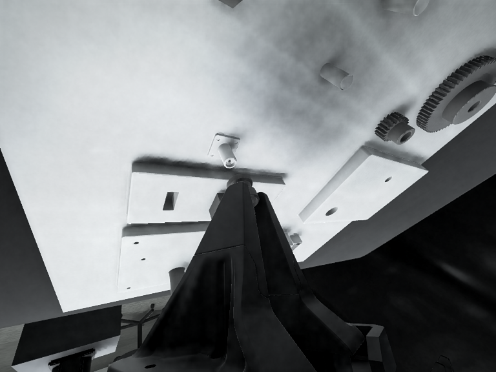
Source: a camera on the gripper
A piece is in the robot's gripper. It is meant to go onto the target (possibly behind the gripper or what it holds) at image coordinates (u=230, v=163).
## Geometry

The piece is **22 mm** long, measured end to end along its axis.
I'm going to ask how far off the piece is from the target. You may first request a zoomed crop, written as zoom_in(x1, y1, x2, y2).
zoom_in(180, 120, 280, 220)
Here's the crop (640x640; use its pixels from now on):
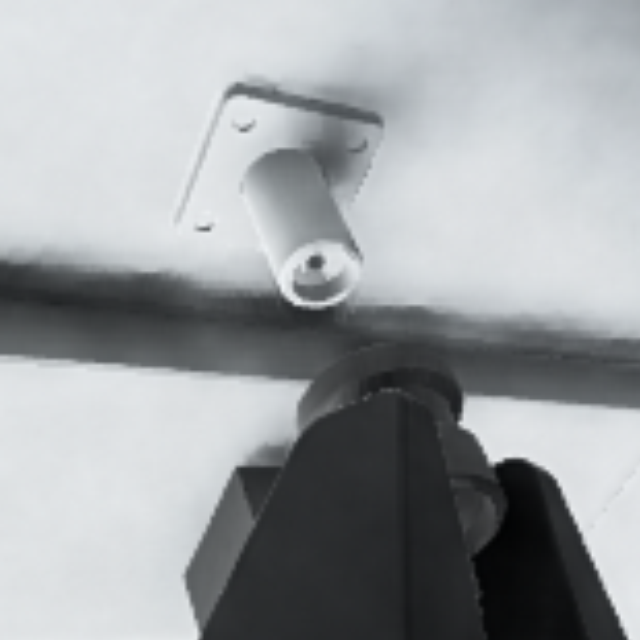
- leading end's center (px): (374, 400)
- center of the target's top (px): (323, 276)
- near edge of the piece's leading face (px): (351, 348)
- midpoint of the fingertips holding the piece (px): (417, 445)
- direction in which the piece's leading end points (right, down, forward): [-0.33, -0.72, 0.61]
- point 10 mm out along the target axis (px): (355, 348)
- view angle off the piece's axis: 51 deg
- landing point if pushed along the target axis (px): (325, 289)
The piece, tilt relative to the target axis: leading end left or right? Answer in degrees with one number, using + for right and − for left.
1
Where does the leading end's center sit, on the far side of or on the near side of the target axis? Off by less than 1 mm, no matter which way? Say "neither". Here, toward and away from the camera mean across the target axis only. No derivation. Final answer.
far side
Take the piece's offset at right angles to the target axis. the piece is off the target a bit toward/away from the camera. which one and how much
away, 1.7 mm
